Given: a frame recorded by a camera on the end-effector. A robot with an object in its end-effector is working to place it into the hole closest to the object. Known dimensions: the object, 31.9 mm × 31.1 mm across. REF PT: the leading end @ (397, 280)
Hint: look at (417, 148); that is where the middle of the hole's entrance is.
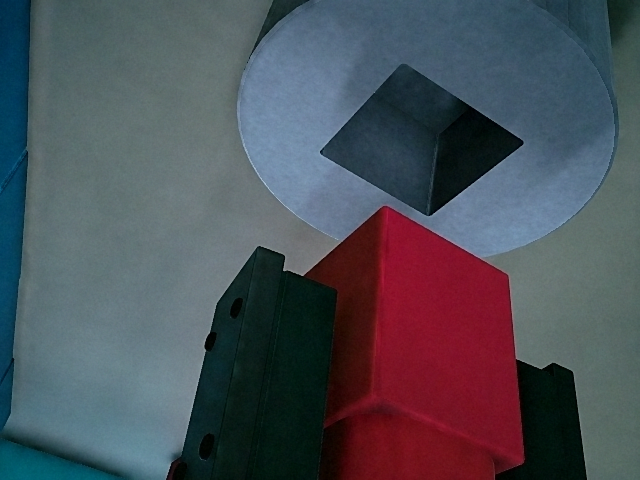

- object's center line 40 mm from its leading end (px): (389, 470)
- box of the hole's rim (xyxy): [318, 61, 525, 217]
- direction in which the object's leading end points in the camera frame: [0.11, -0.75, 0.66]
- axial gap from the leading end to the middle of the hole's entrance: 36 mm
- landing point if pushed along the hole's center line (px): (416, 155)
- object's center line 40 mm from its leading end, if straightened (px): (367, 471)
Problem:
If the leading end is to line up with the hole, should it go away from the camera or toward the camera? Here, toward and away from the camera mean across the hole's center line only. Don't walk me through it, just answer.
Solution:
toward
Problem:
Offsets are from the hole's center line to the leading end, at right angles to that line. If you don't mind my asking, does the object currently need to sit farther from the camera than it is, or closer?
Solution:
closer
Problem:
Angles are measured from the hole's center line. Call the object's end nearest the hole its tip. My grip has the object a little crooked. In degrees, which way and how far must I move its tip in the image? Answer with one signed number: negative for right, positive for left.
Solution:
-5°
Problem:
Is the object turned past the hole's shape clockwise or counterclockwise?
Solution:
clockwise
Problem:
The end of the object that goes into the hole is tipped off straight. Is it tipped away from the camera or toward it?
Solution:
away
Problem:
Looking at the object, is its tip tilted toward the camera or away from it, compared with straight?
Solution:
away
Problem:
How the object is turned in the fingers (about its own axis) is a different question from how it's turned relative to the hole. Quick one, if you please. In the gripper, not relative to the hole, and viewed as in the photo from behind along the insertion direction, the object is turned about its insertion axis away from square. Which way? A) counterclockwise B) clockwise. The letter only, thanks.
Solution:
B
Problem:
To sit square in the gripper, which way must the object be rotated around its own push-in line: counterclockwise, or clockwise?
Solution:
It must be rotated counterclockwise, by 7 degrees.
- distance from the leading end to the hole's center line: 2 mm
